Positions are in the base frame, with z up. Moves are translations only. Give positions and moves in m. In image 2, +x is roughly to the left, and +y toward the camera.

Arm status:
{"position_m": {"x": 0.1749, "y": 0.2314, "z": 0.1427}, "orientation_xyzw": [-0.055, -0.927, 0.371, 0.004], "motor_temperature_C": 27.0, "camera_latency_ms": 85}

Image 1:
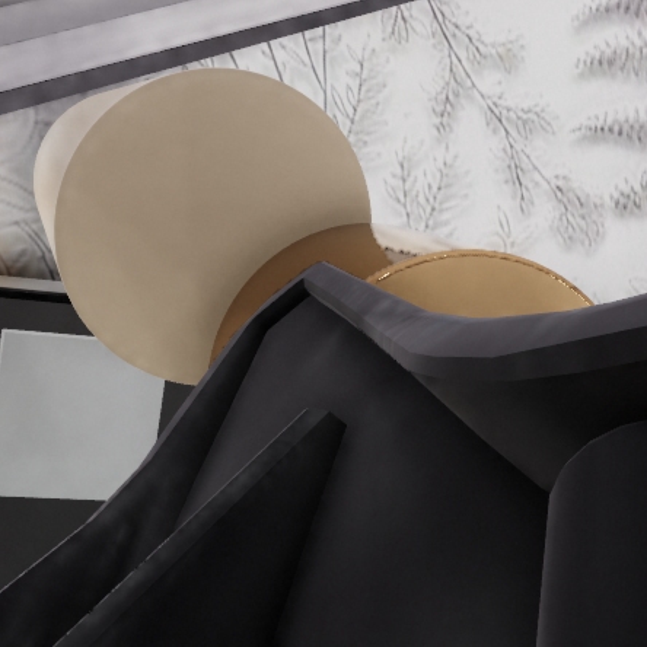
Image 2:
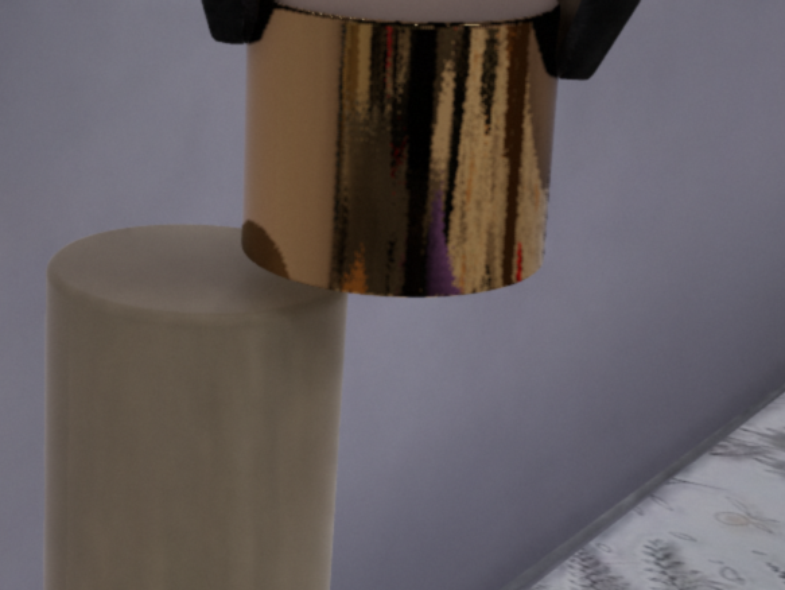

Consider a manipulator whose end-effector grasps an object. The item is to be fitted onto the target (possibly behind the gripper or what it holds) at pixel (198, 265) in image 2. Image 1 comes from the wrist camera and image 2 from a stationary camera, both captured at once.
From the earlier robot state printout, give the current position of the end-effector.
{"x": 0.1749, "y": 0.2314, "z": 0.1427}
